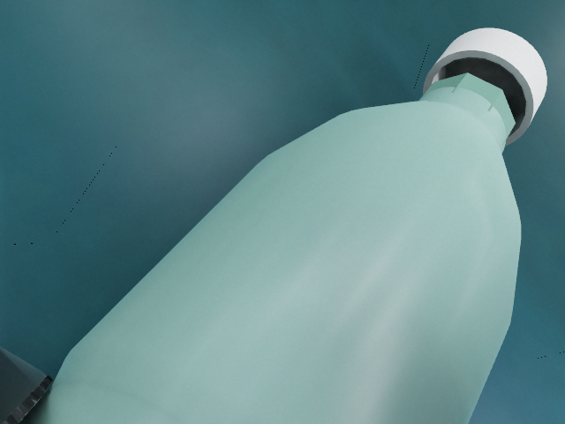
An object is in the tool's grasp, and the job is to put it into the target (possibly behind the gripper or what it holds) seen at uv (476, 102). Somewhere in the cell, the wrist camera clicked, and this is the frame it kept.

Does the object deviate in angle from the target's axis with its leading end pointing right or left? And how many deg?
Right, 1 degree
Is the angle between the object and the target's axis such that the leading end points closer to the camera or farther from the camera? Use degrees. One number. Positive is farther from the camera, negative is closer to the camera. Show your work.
If it were straight, the object would be seen about 35° from end-on
It's seen about 34° from end-on
Its tail end leans 35 - 34 = 1° closer to the camera, so its leading end points farther from the camera
Final answer: 1
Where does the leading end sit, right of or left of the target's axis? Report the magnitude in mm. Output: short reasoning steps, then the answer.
Leading end at (467, 116), target at (476, 102)
Gap along the axis ≈ 8.3 mm
Pushed straight in, it lands at (477, 100)
Its miss has a component of 0.0 px right
Scale that way ≈ 3.73 px/mm
Offset = 0.0 / 3.73 = 0.0 mm
Final answer: 0.0 mm
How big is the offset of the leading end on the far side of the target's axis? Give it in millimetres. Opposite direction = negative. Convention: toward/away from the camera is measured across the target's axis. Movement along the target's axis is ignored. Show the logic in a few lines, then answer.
Leading end at (467, 116), target at (476, 102)
Gap along the axis ≈ 8.3 mm
Pushed straight in, it lands at (477, 100)
Its miss has a component of 1.6 px closer to the camera
Scale that way ≈ 3.18 px/mm
Offset = 1.6 / 3.18 = 0.5 mm
Final answer: -0.5
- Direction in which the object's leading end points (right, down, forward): [0.51, -0.57, 0.65]
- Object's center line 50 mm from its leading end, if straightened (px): (391, 232)
